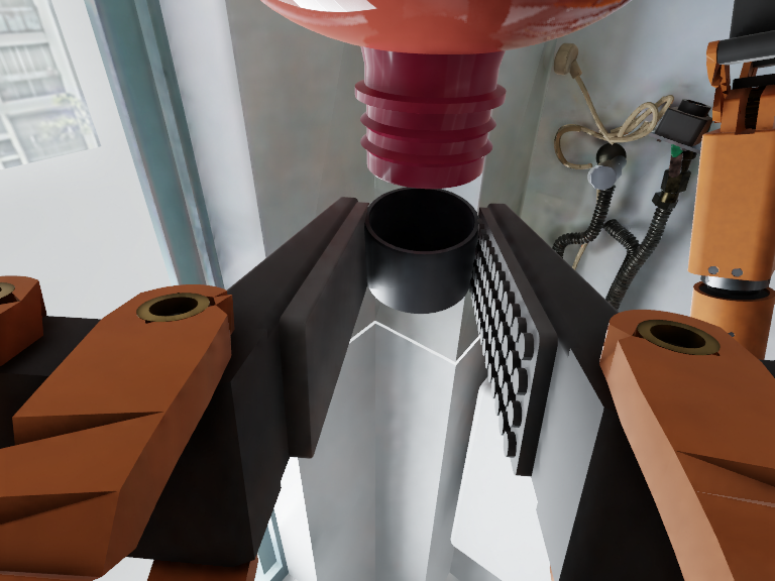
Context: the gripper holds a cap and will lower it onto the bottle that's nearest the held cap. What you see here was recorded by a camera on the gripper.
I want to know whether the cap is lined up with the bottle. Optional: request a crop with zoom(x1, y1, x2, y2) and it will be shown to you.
zoom(290, 70, 580, 360)
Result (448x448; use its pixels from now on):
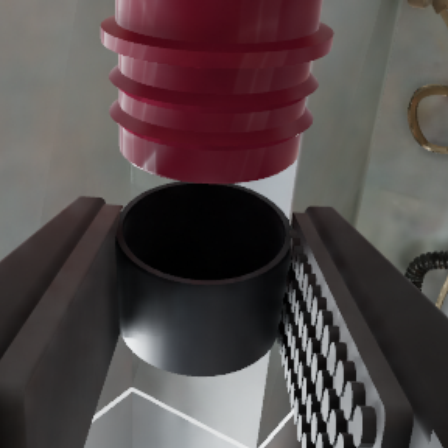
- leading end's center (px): (203, 227)
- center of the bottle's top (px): (208, 151)
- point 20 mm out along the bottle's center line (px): (199, 290)
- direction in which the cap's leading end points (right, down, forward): [0.00, -0.71, -0.71]
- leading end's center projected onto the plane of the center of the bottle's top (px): (209, 133)

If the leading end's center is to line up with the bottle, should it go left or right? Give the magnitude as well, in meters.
0.0001 m left

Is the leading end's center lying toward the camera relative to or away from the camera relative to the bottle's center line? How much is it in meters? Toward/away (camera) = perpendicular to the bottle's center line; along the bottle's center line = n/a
0.0070 m away

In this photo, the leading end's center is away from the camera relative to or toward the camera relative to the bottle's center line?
away

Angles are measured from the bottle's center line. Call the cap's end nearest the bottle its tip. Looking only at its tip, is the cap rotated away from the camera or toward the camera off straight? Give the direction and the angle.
Toward the camera, 10.3°

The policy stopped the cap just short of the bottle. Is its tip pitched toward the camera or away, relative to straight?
Its tip is pitched toward the camera.
